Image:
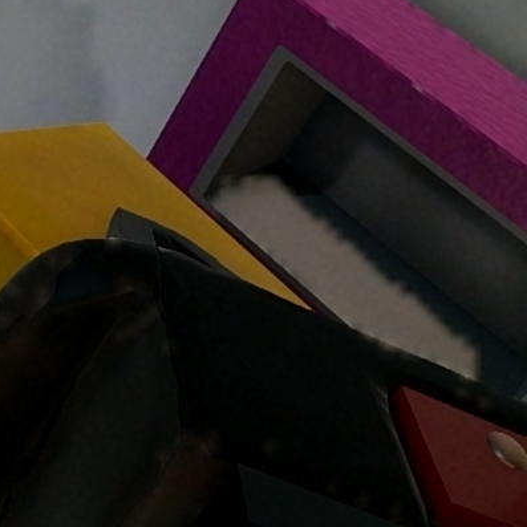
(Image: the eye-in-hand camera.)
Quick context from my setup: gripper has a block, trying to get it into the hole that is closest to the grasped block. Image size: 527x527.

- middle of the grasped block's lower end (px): (193,325)
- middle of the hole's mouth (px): (381,245)
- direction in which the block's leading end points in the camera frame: [0.59, -0.04, 0.80]
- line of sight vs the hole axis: 28 degrees
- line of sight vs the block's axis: 35 degrees
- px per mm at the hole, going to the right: 5.7
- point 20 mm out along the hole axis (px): (333,280)
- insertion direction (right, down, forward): [0.59, -0.16, 0.79]
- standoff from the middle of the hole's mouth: 40.3 mm
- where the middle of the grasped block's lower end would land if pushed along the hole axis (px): (309,250)
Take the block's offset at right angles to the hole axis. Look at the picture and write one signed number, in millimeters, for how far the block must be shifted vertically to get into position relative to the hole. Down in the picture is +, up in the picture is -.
-3.8 mm
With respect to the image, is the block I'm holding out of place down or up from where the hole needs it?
down
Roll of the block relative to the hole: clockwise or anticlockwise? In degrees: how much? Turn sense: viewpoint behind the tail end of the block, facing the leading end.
anticlockwise, 1 degree
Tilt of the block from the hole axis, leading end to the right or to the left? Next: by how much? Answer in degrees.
0 degrees
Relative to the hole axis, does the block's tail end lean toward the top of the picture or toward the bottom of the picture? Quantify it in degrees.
up, 7 degrees
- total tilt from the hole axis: 7 degrees
